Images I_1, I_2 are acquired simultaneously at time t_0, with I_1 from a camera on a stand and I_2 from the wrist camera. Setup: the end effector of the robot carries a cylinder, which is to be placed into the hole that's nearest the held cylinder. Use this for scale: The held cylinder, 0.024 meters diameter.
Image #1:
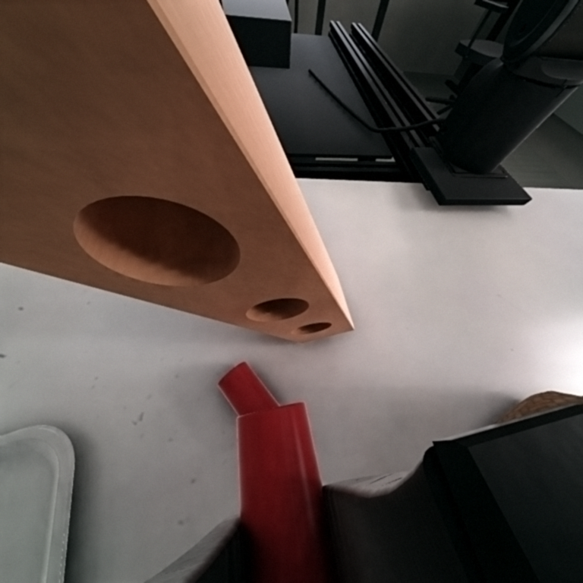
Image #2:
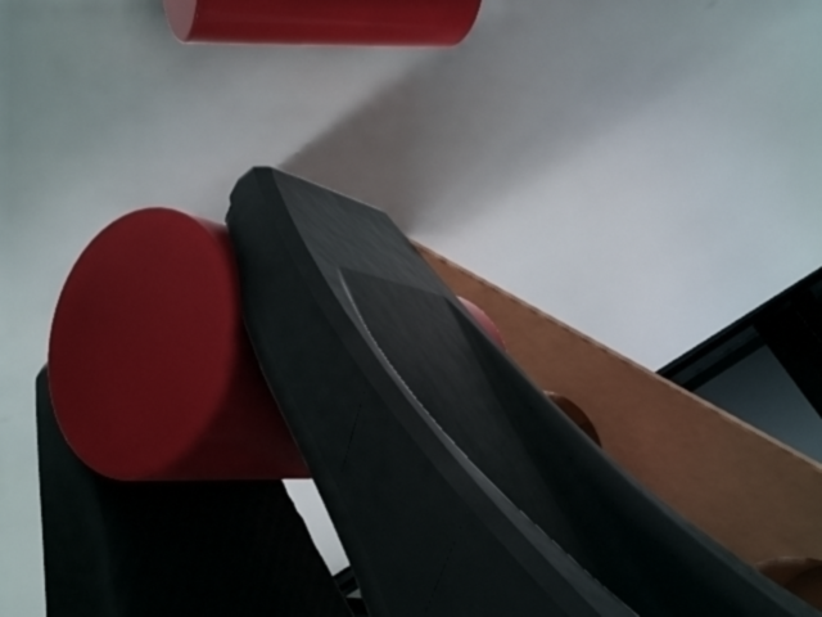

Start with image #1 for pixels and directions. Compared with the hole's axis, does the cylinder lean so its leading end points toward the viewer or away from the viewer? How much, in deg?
7° away
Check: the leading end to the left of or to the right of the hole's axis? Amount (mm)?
7.3 mm left
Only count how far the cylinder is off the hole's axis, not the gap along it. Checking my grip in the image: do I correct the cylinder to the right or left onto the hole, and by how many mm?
Right, 7.3 mm
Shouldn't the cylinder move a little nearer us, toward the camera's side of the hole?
Yes
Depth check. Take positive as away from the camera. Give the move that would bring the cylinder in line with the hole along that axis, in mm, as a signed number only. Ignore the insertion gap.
-4.1
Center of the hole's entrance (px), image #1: (278,311)
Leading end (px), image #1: (271,408)
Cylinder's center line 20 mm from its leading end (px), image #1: (281,486)
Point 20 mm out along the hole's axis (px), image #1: (286,361)
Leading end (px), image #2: (431,384)
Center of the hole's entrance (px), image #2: (528,470)
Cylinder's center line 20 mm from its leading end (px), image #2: (336,370)
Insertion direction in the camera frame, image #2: [0.58, 0.25, 0.77]
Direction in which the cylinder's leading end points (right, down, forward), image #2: [0.55, 0.15, 0.82]
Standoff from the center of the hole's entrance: 34.1 mm
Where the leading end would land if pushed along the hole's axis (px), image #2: (552,423)
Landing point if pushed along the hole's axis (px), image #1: (261,317)
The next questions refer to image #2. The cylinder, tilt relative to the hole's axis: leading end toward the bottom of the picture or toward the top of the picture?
Up
